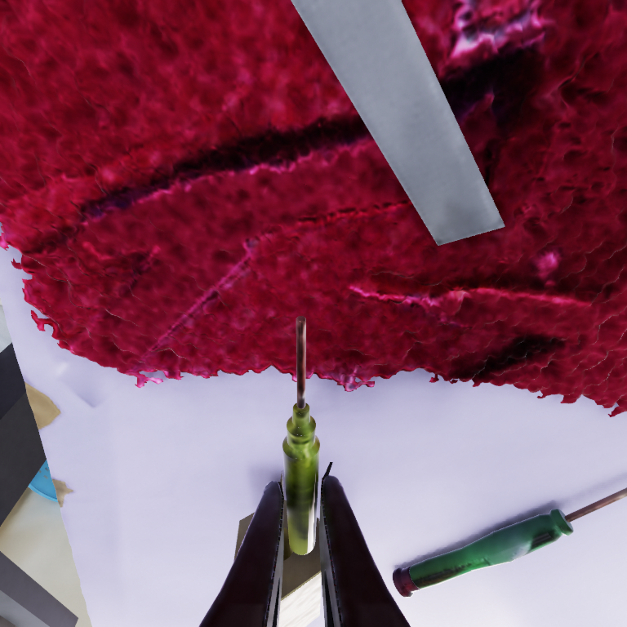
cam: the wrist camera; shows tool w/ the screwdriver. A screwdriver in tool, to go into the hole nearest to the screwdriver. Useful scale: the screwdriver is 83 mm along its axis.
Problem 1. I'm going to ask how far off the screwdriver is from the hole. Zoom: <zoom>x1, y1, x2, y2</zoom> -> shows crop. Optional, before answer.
<zoom>220, 437, 410, 627</zoom>
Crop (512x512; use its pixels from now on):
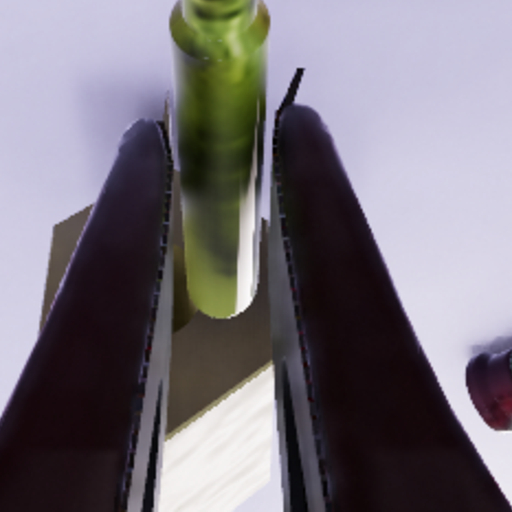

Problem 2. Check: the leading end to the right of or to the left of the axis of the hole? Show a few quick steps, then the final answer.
Leading end at [222, 281], hole at [157, 289]
Gap along the axis ≈ 19.3 mm
Pushed straight in, it lands at [224, 356]
Its miss has a component of 62.3 px to the right
Scale that way ≈ 7.86 px/mm
Offset = 62.3 / 7.86 = 7.9 mm
Answer: Right

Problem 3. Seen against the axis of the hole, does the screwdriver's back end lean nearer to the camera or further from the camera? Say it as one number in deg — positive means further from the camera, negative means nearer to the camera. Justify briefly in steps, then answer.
If it were straight, the screwdriver would be seen about 24° from end-on
It's seen about 24° from end-on
Its back end leans 24 - 24 = 0°
Answer: 0

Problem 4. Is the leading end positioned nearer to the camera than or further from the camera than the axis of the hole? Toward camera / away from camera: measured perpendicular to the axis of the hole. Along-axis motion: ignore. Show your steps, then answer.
Leading end at [222, 281], hole at [157, 289]
Gap along the axis ≈ 19.3 mm
Pushed straight in, it lands at [224, 356]
Its miss has a component of 76.0 px nearer to the camera
Scale that way ≈ 8.68 px/mm
Offset = 76.0 / 8.68 = 8.8 mm
Answer: Nearer

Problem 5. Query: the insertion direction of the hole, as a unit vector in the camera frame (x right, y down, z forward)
[0.00, 0.84, 0.55]

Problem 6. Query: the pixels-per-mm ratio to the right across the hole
7.7

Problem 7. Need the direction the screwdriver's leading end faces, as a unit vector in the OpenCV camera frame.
[-0.01, 0.84, 0.55]

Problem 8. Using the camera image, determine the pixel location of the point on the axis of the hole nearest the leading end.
[149, 212]
